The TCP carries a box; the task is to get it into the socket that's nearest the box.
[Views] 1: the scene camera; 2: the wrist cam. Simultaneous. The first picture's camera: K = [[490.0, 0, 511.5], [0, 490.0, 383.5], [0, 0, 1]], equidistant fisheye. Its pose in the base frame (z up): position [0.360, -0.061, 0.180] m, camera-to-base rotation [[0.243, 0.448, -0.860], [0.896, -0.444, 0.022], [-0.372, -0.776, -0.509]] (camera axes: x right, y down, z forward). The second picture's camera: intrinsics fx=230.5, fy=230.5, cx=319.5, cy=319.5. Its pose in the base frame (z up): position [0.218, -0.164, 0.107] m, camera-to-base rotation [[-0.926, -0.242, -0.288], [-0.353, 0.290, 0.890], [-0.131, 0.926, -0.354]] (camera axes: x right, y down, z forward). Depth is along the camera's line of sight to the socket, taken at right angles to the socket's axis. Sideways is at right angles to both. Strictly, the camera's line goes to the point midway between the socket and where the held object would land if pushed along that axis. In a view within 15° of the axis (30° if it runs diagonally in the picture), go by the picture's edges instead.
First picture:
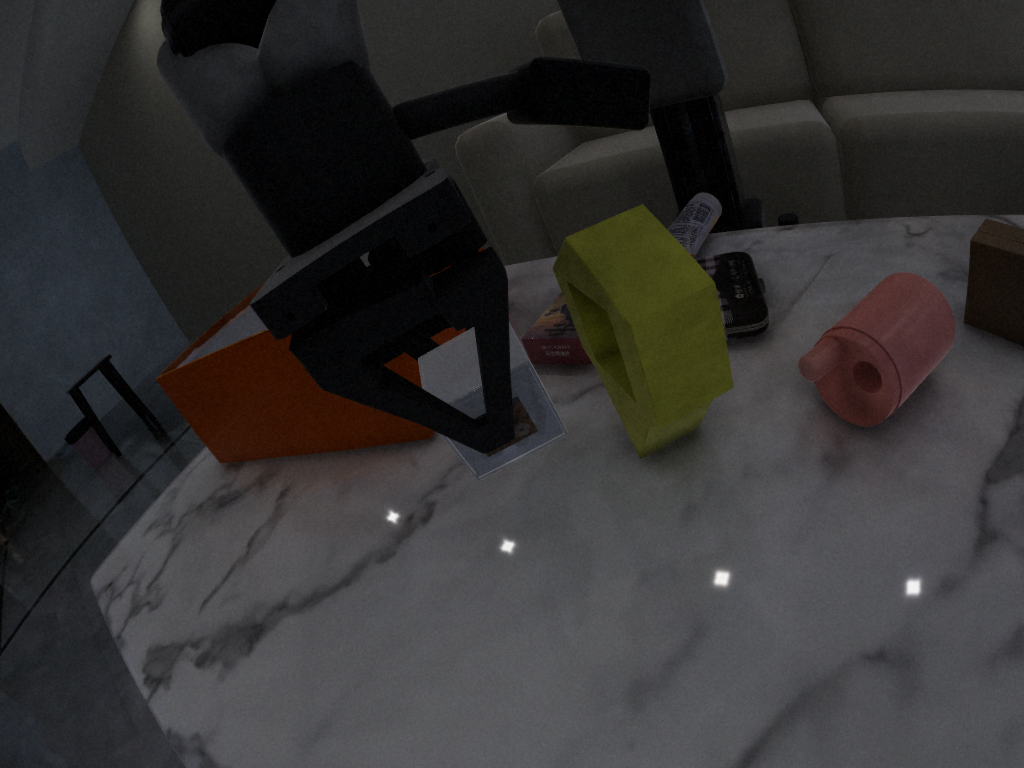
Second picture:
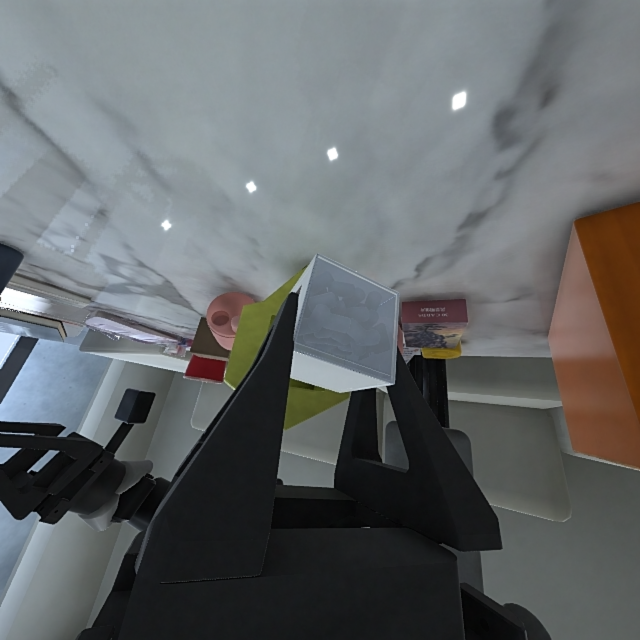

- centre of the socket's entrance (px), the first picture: (600, 339)
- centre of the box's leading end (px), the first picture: (535, 371)
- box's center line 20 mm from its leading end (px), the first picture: (494, 393)
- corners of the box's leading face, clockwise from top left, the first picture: (502, 310), (540, 379), (569, 435), (529, 360)
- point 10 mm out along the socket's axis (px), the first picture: (580, 349)
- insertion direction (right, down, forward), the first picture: [0.90, -0.44, 0.02]
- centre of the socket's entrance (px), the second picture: (297, 352)
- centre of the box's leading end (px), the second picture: (312, 343)
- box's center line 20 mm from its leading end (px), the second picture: (328, 333)
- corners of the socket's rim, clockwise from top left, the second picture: (271, 314), (331, 329), (324, 391), (257, 381)
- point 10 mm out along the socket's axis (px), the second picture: (302, 350)
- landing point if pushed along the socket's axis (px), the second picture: (297, 353)
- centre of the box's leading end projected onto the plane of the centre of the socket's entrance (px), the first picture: (600, 339)
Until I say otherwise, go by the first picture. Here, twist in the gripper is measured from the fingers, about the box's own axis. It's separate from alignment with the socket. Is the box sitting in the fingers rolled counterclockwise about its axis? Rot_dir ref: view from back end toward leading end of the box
no
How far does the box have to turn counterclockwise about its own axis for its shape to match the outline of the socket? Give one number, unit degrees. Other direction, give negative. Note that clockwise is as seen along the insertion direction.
6
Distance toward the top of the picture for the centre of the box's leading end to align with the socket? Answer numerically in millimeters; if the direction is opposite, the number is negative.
0.0
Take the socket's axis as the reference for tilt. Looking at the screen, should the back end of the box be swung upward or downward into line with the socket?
upward
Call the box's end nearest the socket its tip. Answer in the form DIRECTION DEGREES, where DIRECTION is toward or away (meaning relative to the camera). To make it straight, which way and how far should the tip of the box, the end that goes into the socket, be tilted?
away 5
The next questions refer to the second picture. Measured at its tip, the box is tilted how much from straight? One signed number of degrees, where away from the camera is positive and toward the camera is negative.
-5°
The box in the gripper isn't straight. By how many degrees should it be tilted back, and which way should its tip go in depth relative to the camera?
5°, tip away from the camera
